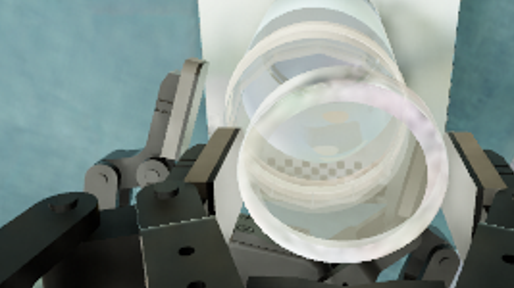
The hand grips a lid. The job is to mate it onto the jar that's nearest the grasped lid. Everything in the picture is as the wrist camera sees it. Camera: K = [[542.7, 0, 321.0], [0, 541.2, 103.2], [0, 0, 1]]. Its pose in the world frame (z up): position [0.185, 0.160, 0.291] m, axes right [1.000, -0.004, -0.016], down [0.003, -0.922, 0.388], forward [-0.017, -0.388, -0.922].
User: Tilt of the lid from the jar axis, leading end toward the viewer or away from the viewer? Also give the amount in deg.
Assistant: 0°
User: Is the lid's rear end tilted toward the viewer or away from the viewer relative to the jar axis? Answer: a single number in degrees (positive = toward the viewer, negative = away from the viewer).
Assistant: 0
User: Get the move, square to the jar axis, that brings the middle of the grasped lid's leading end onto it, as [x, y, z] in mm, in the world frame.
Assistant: [-7.6, 8.0, 0.0]
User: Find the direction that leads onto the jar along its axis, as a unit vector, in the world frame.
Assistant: [0.00, 0.00, -1.00]
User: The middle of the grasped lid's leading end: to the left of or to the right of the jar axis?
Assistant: Right
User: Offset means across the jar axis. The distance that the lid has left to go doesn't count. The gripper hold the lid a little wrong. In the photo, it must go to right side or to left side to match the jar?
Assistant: Left side
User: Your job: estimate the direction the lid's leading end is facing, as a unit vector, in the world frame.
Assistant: [0.01, 0.00, -1.00]
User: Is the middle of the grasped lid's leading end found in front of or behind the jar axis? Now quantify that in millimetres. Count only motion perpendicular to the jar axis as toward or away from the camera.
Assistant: Behind, 8.0 mm
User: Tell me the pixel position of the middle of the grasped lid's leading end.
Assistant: [342, 159]
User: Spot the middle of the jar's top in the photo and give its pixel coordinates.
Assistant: [315, 131]
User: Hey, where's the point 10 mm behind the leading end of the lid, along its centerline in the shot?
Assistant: [342, 178]
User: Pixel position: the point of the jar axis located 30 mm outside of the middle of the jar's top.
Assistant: [311, 189]
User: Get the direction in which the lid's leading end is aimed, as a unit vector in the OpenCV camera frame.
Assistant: [0.02, -0.39, 0.92]
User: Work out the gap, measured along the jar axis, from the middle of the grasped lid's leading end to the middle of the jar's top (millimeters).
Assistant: 1.5 mm
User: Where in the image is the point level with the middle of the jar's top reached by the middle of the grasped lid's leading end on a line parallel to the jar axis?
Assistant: [342, 157]
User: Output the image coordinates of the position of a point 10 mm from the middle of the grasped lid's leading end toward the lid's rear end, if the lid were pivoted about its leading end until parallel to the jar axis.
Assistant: [343, 178]
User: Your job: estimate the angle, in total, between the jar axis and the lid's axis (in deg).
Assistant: 0°
